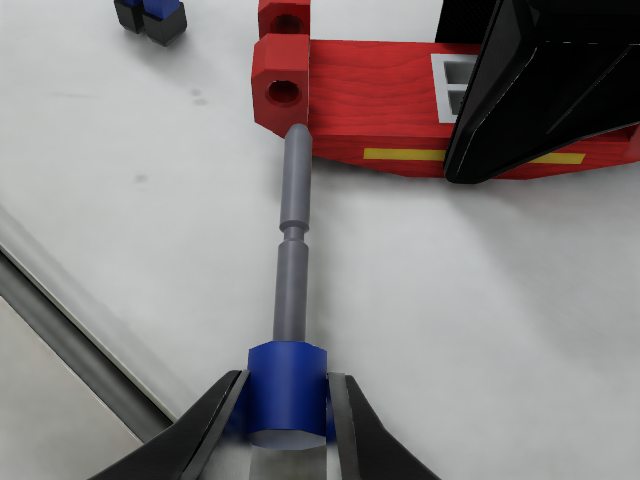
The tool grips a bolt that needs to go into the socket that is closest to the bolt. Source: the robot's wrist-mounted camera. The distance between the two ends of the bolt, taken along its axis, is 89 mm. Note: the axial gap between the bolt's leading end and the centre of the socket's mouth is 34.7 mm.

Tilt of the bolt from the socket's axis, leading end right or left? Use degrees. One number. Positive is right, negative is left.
0.4

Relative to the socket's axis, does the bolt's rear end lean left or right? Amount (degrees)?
Left, 0.4°

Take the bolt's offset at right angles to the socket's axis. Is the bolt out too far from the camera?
Yes

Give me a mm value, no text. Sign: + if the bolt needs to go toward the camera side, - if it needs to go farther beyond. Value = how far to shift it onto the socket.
7.4

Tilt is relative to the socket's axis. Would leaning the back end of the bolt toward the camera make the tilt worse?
No

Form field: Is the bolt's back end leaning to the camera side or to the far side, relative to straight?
The back end leans 1.7° to the far side.

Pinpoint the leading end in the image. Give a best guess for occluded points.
(299, 128)

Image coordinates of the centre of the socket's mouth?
(287, 27)

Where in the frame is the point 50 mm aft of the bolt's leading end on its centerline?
(291, 281)

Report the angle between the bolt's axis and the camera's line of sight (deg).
49.2°

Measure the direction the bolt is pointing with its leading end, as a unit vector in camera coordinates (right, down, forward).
[0.02, -0.86, 0.51]

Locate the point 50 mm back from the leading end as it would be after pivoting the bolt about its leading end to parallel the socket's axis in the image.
(293, 279)

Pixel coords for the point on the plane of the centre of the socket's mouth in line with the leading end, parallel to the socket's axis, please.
(301, 47)

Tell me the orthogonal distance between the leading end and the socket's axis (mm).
8.8 mm
